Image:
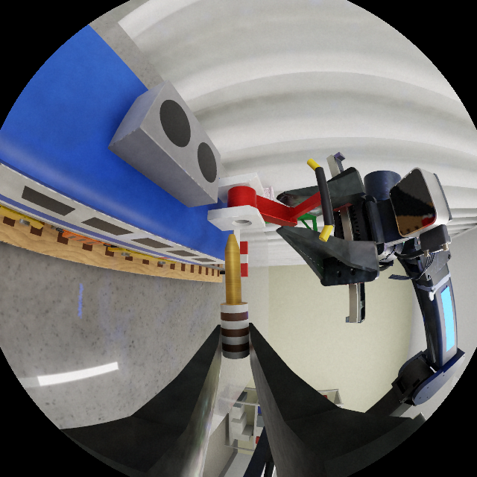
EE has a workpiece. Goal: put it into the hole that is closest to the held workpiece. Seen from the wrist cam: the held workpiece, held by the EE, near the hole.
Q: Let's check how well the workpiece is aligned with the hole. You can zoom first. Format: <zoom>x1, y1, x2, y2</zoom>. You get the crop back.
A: <zoom>160, 170, 280, 290</zoom>
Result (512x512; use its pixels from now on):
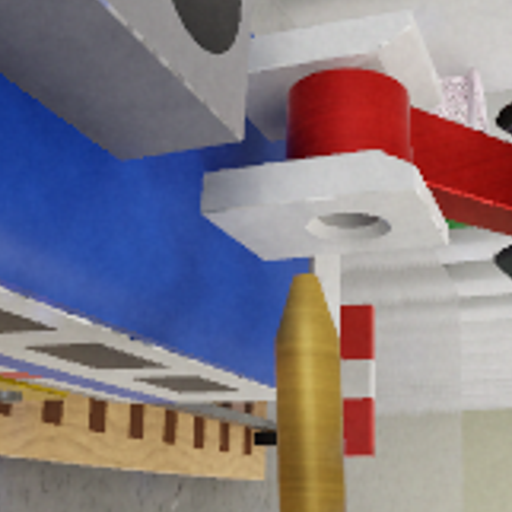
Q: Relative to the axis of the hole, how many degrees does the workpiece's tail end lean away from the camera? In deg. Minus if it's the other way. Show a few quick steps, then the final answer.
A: If it were straight, the workpiece would be seen about 74° from end-on
It's seen about 75° from end-on
Its tail end leans 75 - 74 = 1° away from the camera, so its leading end points towards the camera
So: 1
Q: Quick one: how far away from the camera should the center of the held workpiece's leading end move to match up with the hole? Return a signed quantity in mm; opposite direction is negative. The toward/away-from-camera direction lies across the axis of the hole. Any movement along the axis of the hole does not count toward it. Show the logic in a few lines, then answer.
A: Leading end at (305, 277), hole at (349, 226)
Gap along the axis ≈ 9.5 mm
Pushed straight in, it lands at (308, 205)
Its miss has a component of 19.4 px towards the camera
Scale that way ≈ 2.62 px/mm
Offset = 19.4 / 2.62 = 7.4 mm
So: 7.4
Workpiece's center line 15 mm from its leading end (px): (308, 397)
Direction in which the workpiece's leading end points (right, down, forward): [-0.04, -0.97, 0.25]
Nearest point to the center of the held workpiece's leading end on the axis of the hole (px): (347, 293)
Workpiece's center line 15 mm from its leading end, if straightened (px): (300, 397)
